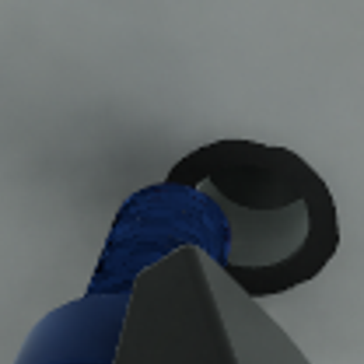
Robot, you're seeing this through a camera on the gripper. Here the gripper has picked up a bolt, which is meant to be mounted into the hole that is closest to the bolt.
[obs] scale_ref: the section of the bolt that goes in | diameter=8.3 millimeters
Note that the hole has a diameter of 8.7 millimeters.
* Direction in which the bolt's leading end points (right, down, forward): [0.16, -0.43, 0.89]
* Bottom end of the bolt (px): (172, 233)
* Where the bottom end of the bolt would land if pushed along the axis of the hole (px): (181, 203)
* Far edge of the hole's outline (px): (233, 271)
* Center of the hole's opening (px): (247, 220)
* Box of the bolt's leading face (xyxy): [113, 178, 232, 286]
